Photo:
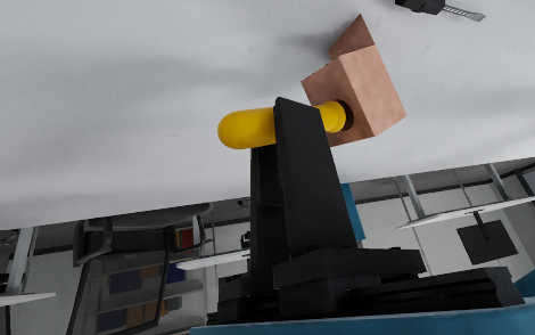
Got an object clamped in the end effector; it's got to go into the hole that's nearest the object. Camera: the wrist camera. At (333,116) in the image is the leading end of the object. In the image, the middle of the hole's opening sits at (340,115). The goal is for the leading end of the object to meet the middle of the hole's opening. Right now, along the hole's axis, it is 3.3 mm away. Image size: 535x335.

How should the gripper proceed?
Swing the object's tail end 12° down in the image and 8° away from the camera, pivoting on its leading end. Shift the object 1 mm down in the image and 2 mm towards the camera. Then slide it straight in.

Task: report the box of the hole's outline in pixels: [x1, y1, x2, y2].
[327, 99, 354, 130]

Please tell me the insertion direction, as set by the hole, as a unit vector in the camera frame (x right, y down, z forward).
[0.76, -0.35, 0.55]

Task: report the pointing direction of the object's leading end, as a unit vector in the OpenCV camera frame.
[0.76, -0.12, 0.64]

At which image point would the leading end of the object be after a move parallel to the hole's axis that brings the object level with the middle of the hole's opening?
(337,114)
